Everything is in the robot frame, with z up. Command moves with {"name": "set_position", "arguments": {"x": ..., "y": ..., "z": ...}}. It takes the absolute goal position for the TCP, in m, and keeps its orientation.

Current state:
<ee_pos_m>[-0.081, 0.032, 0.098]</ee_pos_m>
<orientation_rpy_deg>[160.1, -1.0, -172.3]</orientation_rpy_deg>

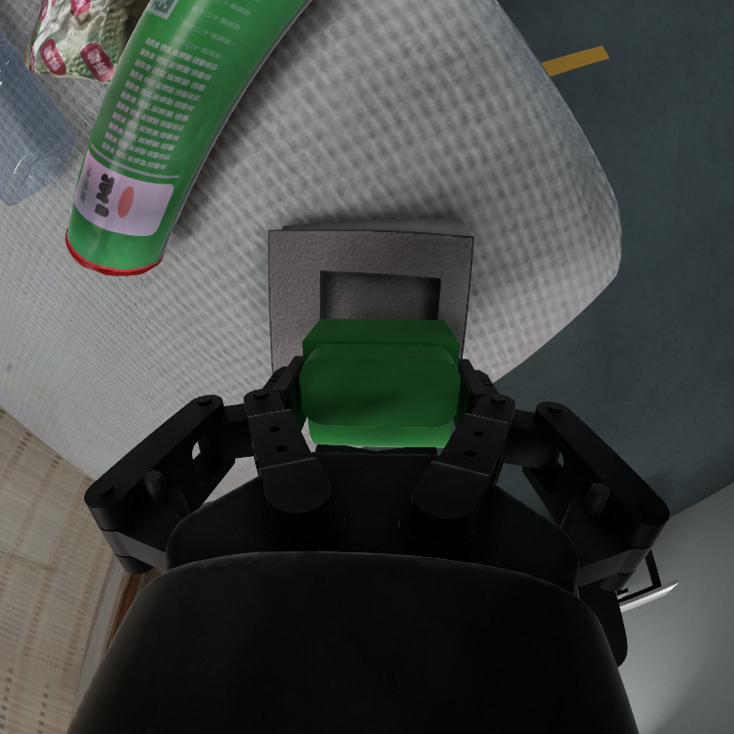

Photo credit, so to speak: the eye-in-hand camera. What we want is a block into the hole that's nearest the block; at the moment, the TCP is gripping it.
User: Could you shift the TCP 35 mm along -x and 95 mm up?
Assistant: {"name": "set_position", "arguments": {"x": -0.116, "y": 0.032, "z": 0.193}}

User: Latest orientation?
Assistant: [160.1, -1.0, -172.3]
